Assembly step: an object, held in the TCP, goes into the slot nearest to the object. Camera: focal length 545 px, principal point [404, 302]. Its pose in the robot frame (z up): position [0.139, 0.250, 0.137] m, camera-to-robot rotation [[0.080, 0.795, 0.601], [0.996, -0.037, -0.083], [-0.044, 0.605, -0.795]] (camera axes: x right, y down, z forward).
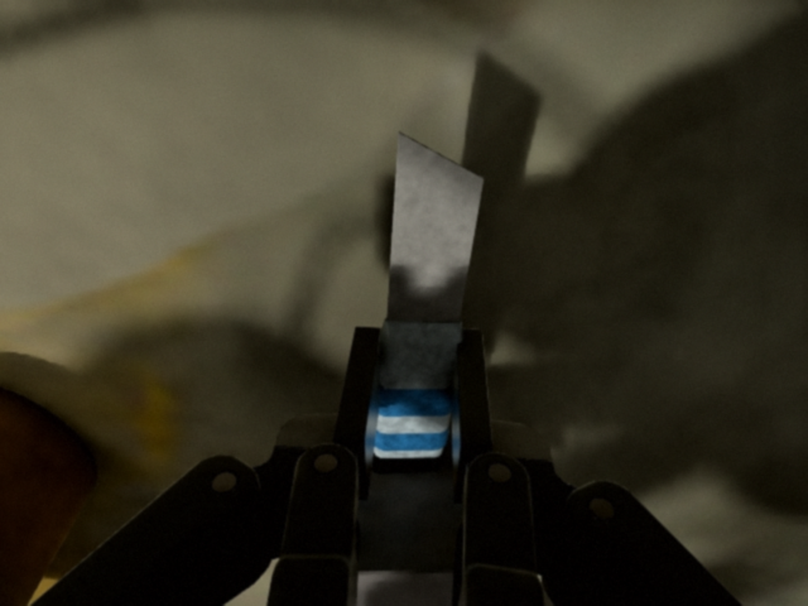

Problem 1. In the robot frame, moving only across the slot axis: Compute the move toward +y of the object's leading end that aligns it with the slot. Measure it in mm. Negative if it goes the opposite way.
-0.5

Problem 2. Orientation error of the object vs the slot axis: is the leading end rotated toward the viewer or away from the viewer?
Away

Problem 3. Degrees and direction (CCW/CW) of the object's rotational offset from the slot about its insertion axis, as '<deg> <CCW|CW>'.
5 CCW

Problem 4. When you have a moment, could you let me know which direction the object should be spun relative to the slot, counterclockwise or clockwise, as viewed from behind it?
Clockwise

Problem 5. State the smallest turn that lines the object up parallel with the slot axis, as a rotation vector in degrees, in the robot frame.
[0, -1, 10]

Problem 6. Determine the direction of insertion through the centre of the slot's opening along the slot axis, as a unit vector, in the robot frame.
[1.00, 0.03, 0.00]

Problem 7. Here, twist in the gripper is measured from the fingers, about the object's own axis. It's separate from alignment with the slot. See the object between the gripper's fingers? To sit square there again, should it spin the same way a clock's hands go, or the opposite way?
It should spin the same way as a clock's hands, by 7°.

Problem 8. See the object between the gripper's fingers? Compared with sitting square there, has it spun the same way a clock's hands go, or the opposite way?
It has spun the opposite way to a clock's hands, by 7°.

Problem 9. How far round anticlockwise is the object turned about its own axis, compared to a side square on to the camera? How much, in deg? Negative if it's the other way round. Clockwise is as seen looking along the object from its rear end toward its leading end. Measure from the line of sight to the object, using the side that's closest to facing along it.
10

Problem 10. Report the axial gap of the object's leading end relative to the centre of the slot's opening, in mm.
4.4

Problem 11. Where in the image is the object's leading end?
[407, 452]

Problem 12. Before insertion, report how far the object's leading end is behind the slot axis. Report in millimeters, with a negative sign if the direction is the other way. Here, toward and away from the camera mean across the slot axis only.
-0.5

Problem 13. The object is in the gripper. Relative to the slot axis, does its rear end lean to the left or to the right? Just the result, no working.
Right

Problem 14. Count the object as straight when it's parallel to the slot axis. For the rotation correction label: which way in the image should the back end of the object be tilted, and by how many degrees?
Left, 10°

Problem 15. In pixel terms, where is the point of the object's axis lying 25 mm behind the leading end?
[414, 397]

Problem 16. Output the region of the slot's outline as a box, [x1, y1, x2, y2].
[369, 447, 445, 474]

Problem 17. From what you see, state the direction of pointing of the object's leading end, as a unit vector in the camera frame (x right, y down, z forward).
[-0.07, 0.78, 0.62]

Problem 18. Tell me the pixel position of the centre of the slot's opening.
[407, 460]
